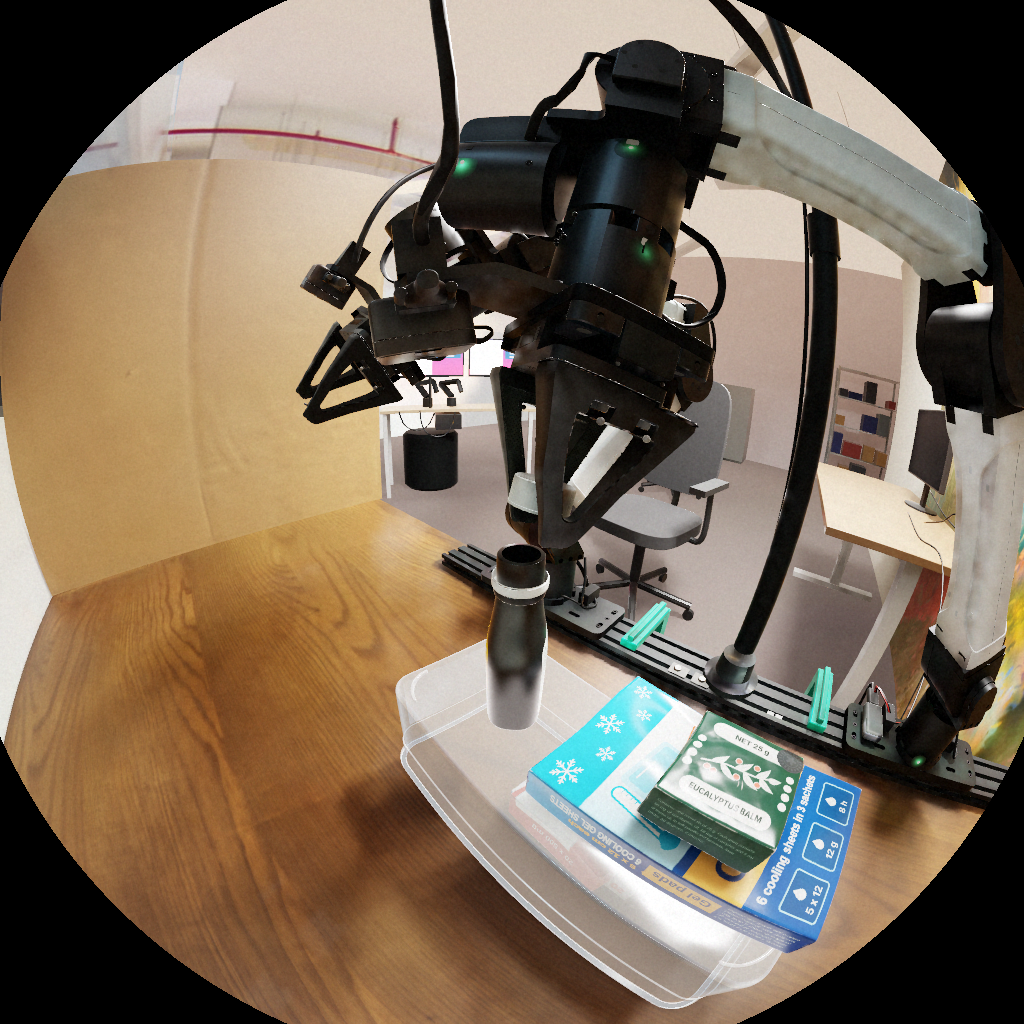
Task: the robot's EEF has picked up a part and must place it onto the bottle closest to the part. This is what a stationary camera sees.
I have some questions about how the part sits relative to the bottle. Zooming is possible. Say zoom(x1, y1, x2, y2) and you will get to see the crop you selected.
zoom(470, 460, 600, 590)
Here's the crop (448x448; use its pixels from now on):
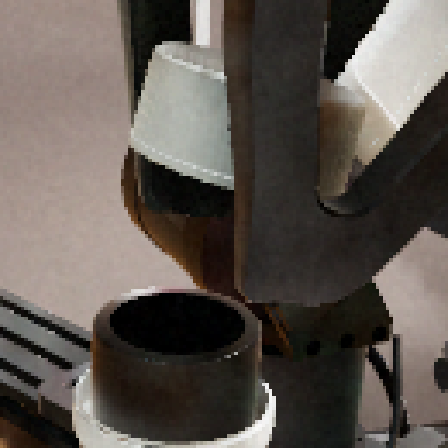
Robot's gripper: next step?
Swing the part's back end 12 degrees to the left and 9 degrees toward the viewer, pivoting on its bottom. Move the part 7.2 mm to the left. Then push it straight on.
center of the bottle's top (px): (177, 322)
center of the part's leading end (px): (236, 166)
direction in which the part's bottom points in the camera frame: [-0.24, 0.94, 0.22]
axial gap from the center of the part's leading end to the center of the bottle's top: 24.8 mm
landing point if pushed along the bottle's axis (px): (226, 328)
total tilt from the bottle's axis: 15 degrees
